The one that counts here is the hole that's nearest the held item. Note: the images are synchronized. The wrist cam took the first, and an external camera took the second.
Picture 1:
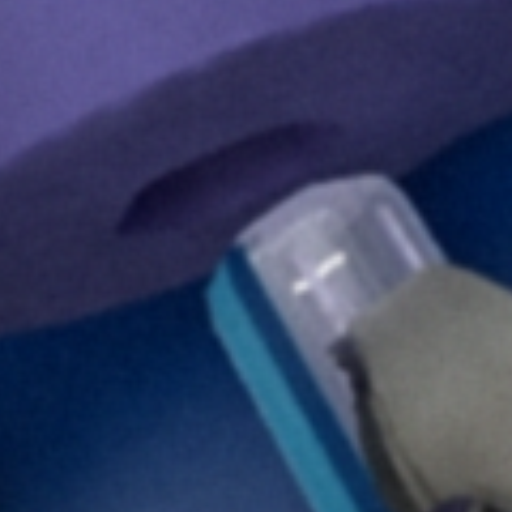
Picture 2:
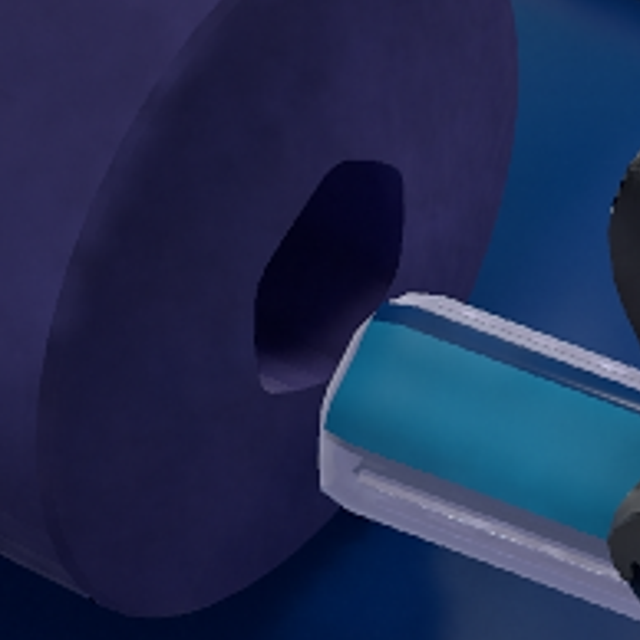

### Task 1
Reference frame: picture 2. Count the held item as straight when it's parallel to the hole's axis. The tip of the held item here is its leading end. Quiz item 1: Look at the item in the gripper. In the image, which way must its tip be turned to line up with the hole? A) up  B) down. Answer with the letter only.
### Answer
A

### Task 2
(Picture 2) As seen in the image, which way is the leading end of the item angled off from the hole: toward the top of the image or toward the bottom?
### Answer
bottom

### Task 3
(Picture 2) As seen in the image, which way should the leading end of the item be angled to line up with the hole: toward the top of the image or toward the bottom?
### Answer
top

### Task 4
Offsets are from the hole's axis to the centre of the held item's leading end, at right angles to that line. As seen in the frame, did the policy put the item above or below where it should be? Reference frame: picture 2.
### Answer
Below

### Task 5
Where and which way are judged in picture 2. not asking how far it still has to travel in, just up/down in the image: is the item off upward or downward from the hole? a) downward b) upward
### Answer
a

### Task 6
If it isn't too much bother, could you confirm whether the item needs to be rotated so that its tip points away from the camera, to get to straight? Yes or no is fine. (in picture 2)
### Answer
Yes

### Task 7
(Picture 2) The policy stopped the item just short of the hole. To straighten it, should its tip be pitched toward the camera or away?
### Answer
Its tip should be pitched away from the camera.

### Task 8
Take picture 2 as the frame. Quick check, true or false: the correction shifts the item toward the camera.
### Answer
True
